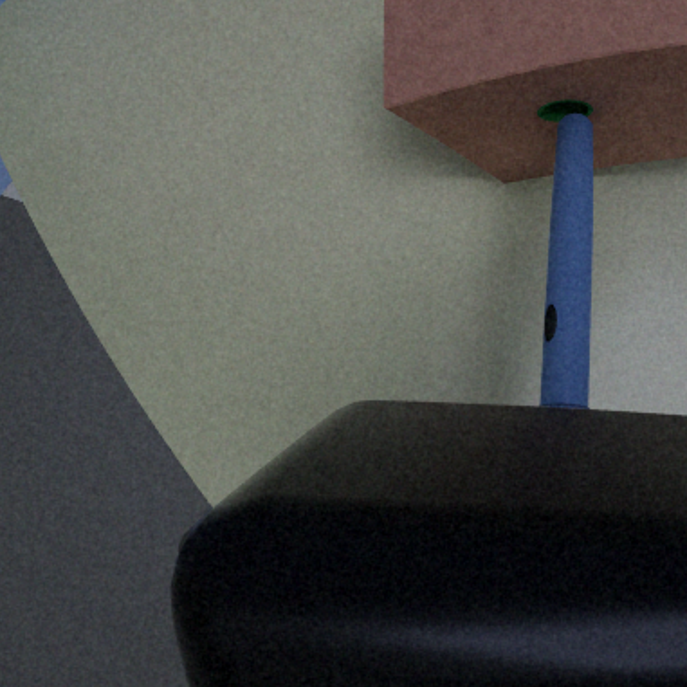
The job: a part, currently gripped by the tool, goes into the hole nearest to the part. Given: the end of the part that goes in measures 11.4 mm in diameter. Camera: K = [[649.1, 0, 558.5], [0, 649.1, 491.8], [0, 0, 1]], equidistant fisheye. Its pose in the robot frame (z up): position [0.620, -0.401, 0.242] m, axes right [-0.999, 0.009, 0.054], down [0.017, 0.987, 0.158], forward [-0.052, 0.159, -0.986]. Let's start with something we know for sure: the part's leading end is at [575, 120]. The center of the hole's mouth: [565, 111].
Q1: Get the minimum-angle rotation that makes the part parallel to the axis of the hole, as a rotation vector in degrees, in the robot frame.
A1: [-11, -1, 7]
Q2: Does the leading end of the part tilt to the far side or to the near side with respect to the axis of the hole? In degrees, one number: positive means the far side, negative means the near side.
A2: 12
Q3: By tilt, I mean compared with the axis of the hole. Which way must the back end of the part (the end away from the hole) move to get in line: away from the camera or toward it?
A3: Away from the camera
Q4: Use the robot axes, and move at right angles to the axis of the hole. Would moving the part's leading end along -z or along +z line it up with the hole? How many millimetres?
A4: +z, 1.7 mm
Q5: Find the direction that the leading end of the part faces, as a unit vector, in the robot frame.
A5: [-0.06, -0.98, -0.19]
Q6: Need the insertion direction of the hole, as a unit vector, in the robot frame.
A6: [0.06, -1.00, 0.00]
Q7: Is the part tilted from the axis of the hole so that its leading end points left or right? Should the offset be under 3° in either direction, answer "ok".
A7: Right
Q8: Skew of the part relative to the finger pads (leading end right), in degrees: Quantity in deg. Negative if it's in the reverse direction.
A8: 0
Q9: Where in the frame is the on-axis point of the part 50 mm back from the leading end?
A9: [569, 277]
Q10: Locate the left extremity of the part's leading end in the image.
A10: [559, 120]
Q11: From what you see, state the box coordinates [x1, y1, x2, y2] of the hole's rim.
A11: [541, 101, 588, 120]
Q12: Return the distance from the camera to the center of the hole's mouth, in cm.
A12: 19.4 cm
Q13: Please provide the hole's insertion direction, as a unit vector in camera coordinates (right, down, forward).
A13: [-0.07, -0.98, -0.16]
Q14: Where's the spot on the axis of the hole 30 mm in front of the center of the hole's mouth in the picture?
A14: [573, 208]
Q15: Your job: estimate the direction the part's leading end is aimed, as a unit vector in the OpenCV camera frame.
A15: [0.04, -1.00, 0.04]
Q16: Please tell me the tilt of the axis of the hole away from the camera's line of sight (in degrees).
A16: 66°
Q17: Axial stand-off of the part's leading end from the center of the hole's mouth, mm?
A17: 2.4 mm
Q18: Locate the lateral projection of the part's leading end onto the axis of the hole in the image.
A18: [565, 118]
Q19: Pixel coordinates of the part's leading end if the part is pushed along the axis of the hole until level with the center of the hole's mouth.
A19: [574, 113]
